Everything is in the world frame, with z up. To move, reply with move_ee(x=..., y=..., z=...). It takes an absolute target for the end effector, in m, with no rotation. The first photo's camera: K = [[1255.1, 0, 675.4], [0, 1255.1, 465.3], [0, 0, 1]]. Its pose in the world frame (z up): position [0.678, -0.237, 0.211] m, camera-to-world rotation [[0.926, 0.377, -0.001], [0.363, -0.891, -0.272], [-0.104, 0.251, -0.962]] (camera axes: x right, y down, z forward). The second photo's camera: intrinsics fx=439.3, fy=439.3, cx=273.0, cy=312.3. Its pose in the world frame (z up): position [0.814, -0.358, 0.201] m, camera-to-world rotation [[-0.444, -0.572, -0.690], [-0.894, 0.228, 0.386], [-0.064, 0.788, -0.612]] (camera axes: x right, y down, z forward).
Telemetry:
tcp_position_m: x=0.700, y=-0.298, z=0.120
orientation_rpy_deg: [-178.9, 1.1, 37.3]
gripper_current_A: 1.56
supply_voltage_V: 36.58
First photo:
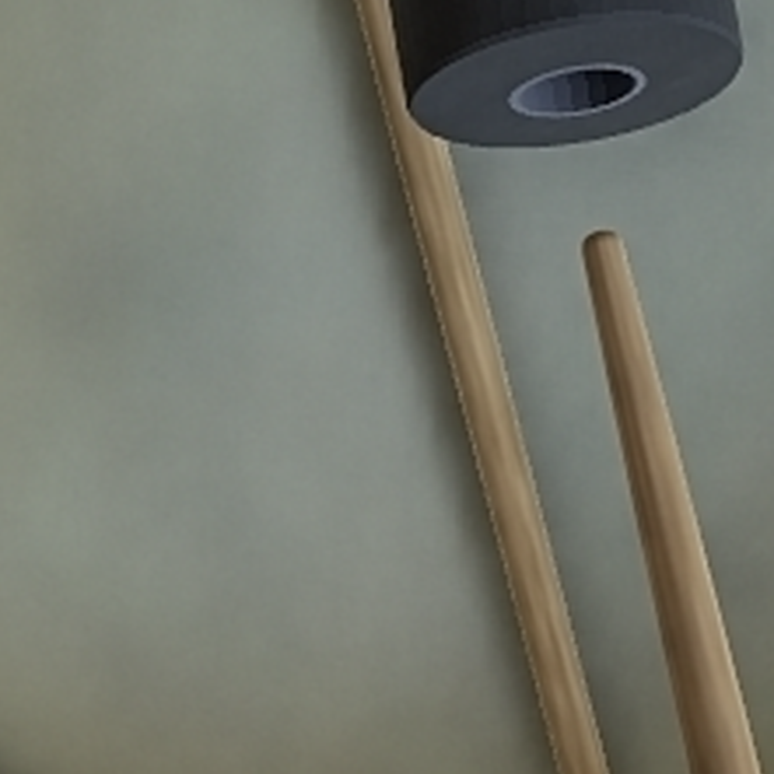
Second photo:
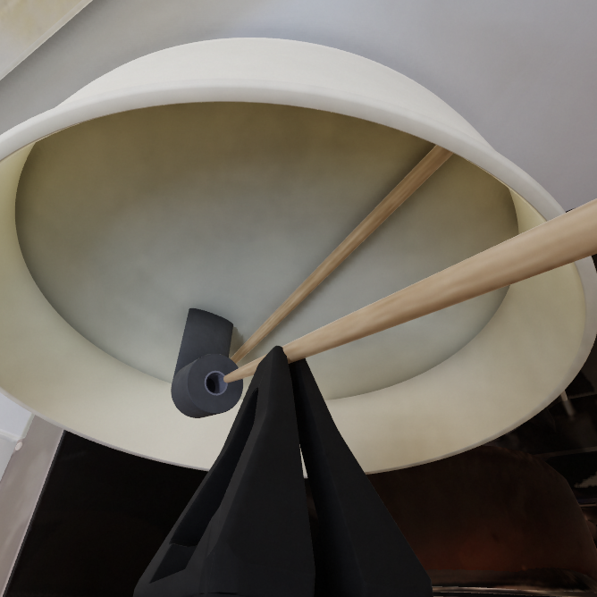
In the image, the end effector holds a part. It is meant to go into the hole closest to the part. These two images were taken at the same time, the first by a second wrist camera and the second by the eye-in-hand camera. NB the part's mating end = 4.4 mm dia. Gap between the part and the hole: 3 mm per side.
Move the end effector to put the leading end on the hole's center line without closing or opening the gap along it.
move_ee(x=0.700, y=-0.298, z=0.120)
